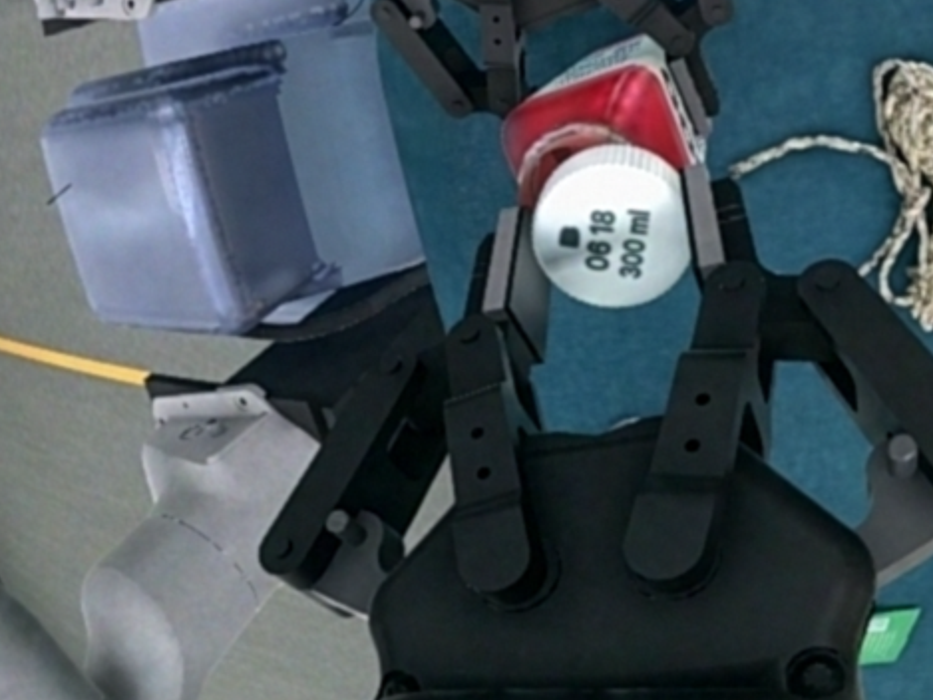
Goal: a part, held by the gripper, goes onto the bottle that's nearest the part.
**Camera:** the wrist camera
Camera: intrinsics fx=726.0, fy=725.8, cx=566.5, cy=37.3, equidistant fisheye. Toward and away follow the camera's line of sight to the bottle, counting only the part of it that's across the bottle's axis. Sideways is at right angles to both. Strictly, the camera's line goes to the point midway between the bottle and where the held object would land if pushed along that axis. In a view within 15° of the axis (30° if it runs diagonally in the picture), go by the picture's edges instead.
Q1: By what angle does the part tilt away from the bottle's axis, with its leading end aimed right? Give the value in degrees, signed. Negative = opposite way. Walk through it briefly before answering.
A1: Leading end at (616,211)
10 mm back along its center line: (614,228)
If it were straight, that would be at (610,225)
The difference has a component of 4.7 px right
At about 3.91 px/mm, that's 4.7 / 3.91 = 1.2 mm
Its back end leans asin(1.2 / 10) = 7° that way, so its leading end points left
So: -7
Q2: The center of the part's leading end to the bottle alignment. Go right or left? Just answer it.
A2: Left
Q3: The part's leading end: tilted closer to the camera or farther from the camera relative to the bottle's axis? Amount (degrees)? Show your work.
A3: Leading end at (616,211)
10 mm back along its center line: (614,228)
If it were straight, that would be at (610,225)
The difference has a component of 1.4 px farther from the camera
At about 3.59 px/mm, that's 1.4 / 3.59 = 0.4 mm
Its back end leans asin(0.4 / 10) = 2° that way, so its leading end points closer to the camera
So: 2° closer
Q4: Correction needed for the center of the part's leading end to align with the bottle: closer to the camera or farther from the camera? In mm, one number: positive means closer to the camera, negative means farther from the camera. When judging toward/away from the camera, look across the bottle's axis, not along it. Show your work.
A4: Leading end at (616,211), bottle at (584,189)
Gap along the axis ≈ 29.2 mm
Pushed straight on, it lands at (632,178)
Its miss has a component of 32.1 px closer to the camera
Scale that way ≈ 3.03 px/mm
Offset = 32.1 / 3.03 = 10.6 mm
So: -10.6
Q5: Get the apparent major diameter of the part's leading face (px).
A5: 145
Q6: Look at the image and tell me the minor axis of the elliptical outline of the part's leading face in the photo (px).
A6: 129
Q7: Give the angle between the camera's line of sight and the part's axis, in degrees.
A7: 26
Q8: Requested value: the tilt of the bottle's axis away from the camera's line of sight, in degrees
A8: 22
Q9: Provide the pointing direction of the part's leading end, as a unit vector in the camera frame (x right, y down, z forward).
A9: [0.14, -0.21, 0.97]
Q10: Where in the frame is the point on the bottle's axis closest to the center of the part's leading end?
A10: (562,222)
